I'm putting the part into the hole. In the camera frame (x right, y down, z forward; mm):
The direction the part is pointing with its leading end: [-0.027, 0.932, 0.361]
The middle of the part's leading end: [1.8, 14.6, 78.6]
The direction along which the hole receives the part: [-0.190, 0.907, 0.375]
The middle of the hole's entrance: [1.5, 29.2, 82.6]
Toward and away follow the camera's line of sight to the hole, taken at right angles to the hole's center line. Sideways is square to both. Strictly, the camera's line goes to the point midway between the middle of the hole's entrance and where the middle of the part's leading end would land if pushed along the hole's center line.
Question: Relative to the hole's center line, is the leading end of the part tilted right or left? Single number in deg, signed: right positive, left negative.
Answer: 9
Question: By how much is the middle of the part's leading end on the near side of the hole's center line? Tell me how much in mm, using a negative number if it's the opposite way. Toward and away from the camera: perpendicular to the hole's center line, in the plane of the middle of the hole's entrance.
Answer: -1.5
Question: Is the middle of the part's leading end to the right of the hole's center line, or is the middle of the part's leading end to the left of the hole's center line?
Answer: left
